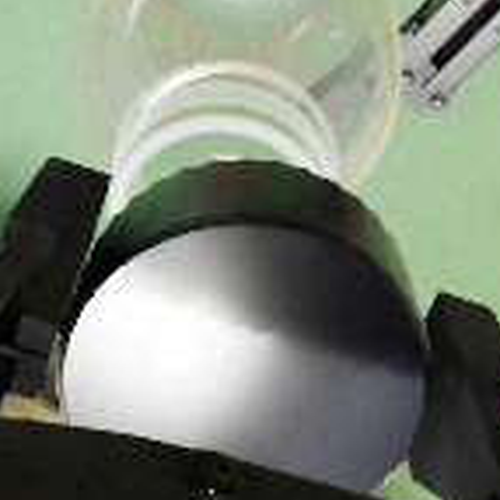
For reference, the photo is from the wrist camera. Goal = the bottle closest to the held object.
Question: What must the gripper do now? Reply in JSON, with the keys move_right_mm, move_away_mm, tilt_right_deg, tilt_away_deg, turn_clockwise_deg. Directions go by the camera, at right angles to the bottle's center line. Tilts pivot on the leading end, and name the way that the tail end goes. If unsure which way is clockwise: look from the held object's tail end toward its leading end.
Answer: {"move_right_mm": -4.4, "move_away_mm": 4.1, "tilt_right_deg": -1, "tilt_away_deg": 5, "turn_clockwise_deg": 0}

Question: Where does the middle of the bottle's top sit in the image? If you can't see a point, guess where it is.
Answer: (221, 225)

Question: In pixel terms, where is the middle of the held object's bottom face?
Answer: (247, 317)

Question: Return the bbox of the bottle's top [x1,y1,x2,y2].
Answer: [106, 118, 334, 321]

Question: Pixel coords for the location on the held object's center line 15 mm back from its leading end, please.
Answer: (246, 379)

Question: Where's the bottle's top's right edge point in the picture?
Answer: (334, 234)

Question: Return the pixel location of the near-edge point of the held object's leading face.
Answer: (260, 158)

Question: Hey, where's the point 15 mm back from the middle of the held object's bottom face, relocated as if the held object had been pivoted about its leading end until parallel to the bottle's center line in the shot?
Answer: (244, 390)

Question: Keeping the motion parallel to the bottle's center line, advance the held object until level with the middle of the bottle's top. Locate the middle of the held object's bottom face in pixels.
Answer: (253, 202)
